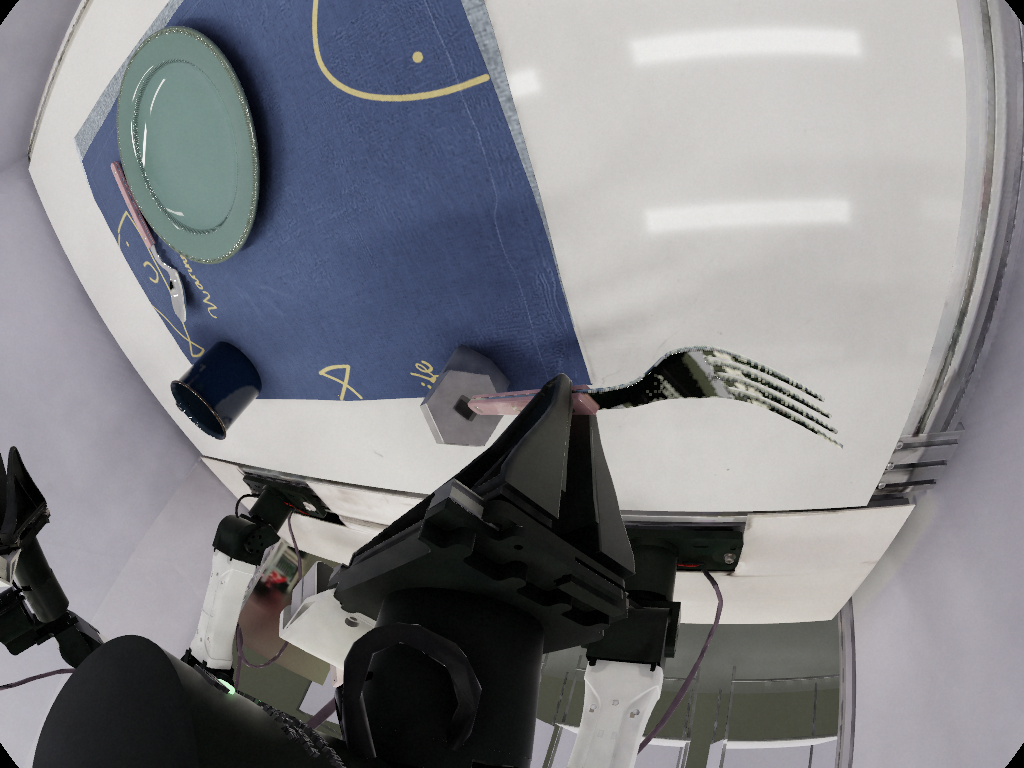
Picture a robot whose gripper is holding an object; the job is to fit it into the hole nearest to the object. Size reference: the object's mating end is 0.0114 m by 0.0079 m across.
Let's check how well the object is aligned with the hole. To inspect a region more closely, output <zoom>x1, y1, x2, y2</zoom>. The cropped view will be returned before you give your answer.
<zoom>420, 350, 520, 450</zoom>
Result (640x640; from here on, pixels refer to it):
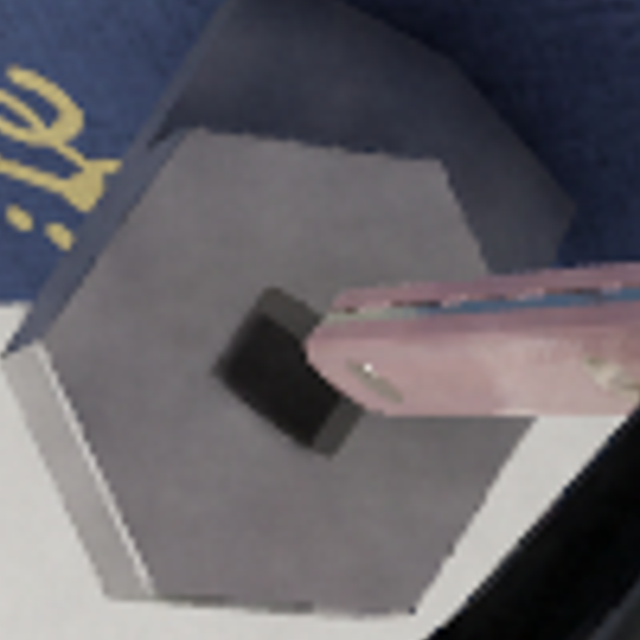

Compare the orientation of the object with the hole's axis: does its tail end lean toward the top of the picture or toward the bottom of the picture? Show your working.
Leading end at (348,353)
50 mm back along its center line: (588,341)
If it were straight, that would be at (543,290)
The difference has a component of 62.3 px toward the bottom of the picture
At about 12.03 px/mm, that's 62.3 / 12.03 = 5.2 mm
Its tail end leans asin(5.2 / 50) = 6° that way, so its leading end points toward the top of the picture
=> down

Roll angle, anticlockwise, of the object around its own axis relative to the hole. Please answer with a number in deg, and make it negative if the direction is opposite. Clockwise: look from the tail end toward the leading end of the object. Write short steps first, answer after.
Across its leading end, its midline runs from (328,382) to (369,324)
Matched to the hole, that would run from (328,383) to (368,323)
So it's rolled about 2° clockwise
=> -2

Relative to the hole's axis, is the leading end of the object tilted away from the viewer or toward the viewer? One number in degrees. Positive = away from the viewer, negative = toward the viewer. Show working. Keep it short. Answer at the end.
If it were straight, the object would be seen about 20° from end-on
It's seen about 24° from end-on
Its tail end leans 24 - 20 = 4° away from the viewer, so its leading end points toward the viewer
=> -4

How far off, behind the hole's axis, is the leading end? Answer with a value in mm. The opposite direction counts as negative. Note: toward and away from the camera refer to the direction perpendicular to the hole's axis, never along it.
0.7

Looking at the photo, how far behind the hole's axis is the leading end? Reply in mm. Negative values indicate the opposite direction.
0.7

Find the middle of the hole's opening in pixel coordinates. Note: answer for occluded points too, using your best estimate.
(300,372)

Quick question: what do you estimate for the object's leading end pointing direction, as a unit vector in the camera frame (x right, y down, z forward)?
[-0.48, 0.06, 0.88]

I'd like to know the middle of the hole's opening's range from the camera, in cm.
28.8 cm

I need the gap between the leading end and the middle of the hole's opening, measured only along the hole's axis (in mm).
14.1

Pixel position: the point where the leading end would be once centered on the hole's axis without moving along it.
(343,358)

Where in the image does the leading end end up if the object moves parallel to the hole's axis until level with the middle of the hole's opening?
(305,367)
